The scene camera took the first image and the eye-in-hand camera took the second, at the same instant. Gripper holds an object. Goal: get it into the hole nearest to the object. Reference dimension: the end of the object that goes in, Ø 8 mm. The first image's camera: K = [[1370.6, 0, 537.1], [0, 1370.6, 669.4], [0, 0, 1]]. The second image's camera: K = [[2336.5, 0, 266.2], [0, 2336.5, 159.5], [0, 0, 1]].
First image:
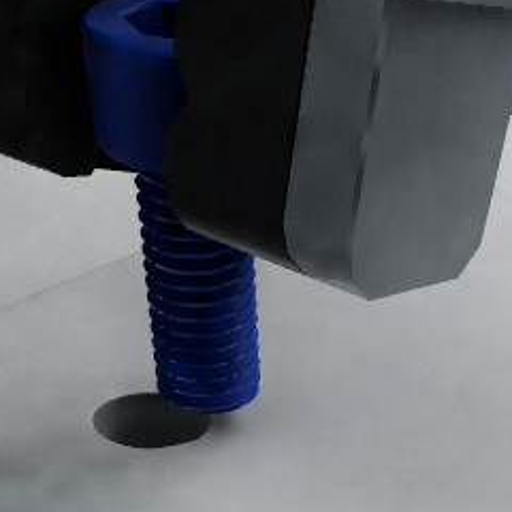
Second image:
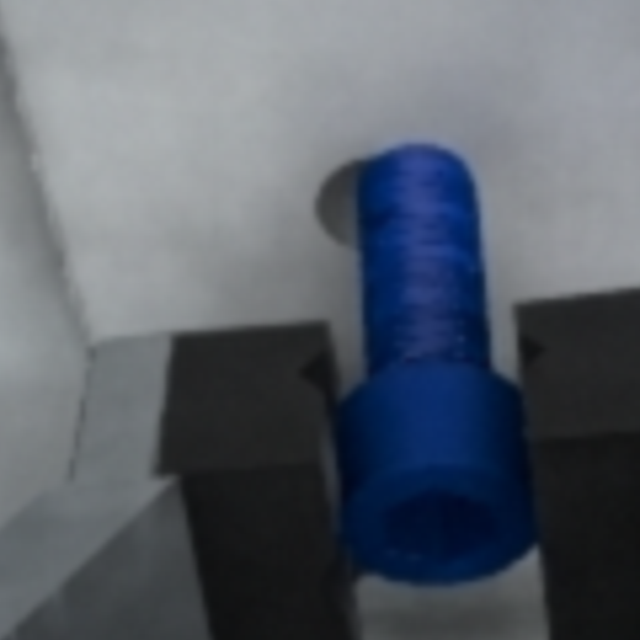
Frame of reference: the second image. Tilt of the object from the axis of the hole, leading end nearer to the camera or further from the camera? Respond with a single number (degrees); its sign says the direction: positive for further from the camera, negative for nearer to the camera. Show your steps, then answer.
Leading end at (416, 185)
20 mm back along its center line: (432, 419)
If it were straight, that would be at (422, 398)
The difference has a component of 21.8 px further from the camera
At about 11.29 px/mm, that's 21.8 / 11.29 = 1.9 mm
Its tail end leans asin(1.9 / 20) = 5° that way, so its leading end points nearer to the camera
Final answer: -5
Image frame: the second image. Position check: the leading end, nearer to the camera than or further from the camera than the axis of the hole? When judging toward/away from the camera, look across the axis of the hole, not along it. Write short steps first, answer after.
The second image: leading end at (416, 185), hole at (381, 208)
The first image: leading end at (209, 387), hole at (151, 418)
Let g be the gap along the axis, d the offset away from the second image's camera, and s the offset to the right in the second image
s ≈ 2.5 mm
In the second image it looks -1.5 mm out along the axis: 0.66 g + 0.75 d - 0.01 s = -1.5
In the first image it looks 2.4 mm out along the axis: 0.88 g - 0.32 d - 0.36 s = 2.4
Solving: g = 2.3 mm, d = -4.0 mm
Final answer: Nearer
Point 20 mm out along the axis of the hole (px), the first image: (138, 167)
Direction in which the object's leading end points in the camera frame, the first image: [-0.10, 0.72, 0.69]
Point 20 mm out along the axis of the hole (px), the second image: (383, 416)
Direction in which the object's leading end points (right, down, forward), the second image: [-0.01, -0.71, 0.70]
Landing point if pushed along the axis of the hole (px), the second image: (415, 164)
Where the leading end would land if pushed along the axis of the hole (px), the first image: (210, 413)
